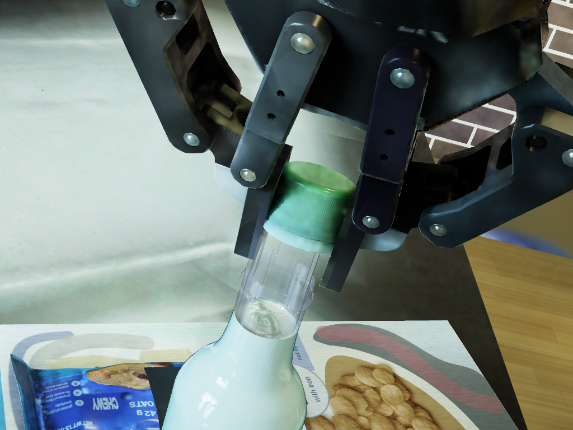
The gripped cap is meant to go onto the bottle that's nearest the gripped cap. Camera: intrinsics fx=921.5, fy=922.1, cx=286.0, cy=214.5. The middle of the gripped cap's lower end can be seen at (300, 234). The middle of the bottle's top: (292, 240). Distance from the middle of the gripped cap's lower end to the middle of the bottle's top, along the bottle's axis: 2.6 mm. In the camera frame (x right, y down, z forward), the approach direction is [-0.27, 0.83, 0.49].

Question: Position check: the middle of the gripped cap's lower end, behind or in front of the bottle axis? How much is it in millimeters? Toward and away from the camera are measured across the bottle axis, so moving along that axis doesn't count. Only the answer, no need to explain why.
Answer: 0.7 mm behind
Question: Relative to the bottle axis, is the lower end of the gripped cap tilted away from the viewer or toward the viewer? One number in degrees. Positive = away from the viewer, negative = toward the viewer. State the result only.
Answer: -10
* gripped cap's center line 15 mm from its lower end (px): (315, 191)
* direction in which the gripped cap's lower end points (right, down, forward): [-0.31, 0.89, 0.33]
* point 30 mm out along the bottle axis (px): (319, 158)
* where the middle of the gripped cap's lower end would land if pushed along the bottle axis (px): (297, 241)
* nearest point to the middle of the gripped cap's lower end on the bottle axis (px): (294, 233)
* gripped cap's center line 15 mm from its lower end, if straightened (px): (313, 194)
